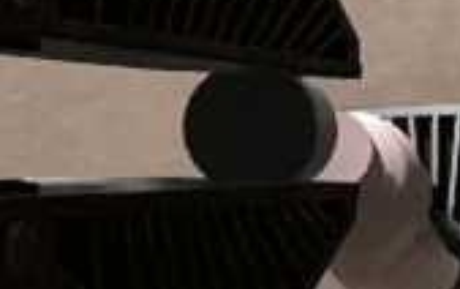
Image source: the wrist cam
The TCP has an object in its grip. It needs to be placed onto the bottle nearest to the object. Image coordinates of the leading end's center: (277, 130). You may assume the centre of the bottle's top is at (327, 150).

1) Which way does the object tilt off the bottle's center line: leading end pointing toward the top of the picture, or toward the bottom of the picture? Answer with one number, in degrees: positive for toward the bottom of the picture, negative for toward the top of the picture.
-15
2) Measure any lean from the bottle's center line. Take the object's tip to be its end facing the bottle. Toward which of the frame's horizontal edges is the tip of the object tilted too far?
Toward the top edge
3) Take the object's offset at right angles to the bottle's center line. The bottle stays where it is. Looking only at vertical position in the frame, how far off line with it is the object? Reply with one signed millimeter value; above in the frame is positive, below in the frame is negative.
-1.3 mm
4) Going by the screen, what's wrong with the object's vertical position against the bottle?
It's low
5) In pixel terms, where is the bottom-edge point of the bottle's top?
(324, 193)
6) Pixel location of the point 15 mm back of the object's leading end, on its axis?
(248, 127)
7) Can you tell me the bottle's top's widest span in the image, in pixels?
89 px
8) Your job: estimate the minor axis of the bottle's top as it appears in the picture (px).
83 px
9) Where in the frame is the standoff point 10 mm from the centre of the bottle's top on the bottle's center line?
(313, 129)
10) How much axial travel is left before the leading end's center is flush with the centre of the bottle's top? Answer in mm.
14.1 mm
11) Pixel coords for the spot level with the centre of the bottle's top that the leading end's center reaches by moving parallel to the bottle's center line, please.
(299, 159)
